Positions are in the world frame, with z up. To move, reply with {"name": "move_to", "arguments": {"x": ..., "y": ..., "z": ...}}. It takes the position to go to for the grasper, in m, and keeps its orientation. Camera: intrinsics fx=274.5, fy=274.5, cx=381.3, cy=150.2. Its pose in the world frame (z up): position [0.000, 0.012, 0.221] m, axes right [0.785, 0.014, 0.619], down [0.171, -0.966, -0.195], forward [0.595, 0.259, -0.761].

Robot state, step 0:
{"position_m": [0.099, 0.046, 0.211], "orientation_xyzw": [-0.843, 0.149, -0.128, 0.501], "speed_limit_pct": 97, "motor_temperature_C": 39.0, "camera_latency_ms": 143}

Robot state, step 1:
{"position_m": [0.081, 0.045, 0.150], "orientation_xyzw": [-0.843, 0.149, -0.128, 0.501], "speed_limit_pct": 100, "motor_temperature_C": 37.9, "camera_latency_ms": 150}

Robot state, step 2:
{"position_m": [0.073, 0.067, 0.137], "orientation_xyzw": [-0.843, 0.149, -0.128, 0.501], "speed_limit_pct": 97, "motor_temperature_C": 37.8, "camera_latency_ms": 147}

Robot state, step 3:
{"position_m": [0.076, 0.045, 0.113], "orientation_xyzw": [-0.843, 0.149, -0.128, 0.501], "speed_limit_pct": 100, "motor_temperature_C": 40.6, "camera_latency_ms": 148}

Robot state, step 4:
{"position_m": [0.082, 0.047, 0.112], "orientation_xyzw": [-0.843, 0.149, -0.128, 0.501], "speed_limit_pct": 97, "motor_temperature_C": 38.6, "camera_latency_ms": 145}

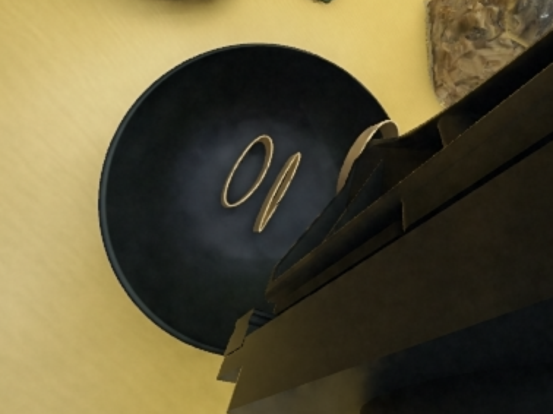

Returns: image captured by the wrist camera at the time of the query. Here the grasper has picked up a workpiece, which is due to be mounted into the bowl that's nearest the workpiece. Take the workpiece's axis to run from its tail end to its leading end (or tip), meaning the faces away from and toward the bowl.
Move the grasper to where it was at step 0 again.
{"name": "move_to", "arguments": {"x": 0.099, "y": 0.046, "z": 0.211}}

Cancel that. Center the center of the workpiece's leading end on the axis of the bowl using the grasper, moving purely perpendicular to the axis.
{"name": "move_to", "arguments": {"x": 0.064, "y": 0.039, "z": 0.112}}

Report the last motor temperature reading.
38.6 C
